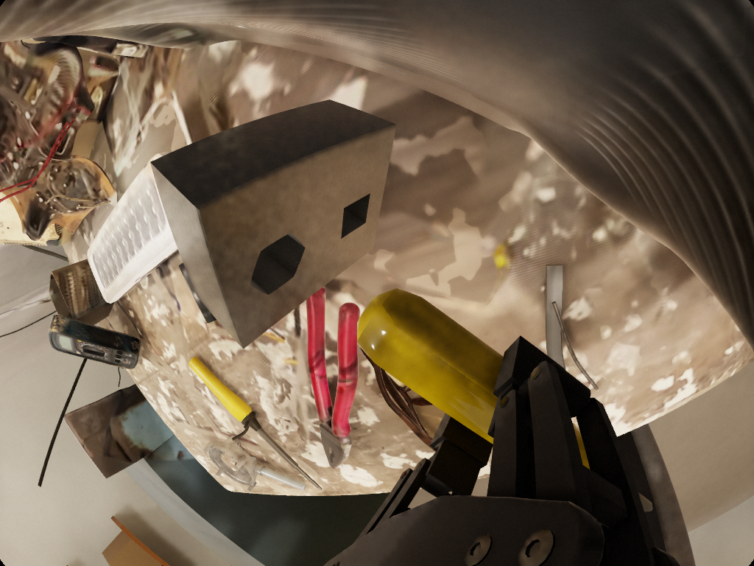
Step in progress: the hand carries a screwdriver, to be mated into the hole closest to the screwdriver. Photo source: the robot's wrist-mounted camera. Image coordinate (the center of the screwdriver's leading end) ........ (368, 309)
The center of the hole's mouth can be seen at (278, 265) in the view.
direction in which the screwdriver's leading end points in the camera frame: [-0.80, -0.57, 0.18]
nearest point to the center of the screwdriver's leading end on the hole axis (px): (359, 330)
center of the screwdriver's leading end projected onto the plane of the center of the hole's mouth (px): (282, 243)
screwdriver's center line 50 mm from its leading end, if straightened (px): (499, 404)
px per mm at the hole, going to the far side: 1.5
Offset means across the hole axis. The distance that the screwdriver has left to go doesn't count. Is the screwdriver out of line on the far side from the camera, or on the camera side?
On the camera side, 6.7 mm.
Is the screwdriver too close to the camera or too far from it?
Too close
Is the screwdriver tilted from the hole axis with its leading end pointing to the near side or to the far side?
near side
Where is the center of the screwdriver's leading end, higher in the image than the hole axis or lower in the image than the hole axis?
higher
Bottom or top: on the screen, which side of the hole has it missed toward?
top
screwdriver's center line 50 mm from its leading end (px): (495, 400)
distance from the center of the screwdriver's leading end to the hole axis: 9.8 mm
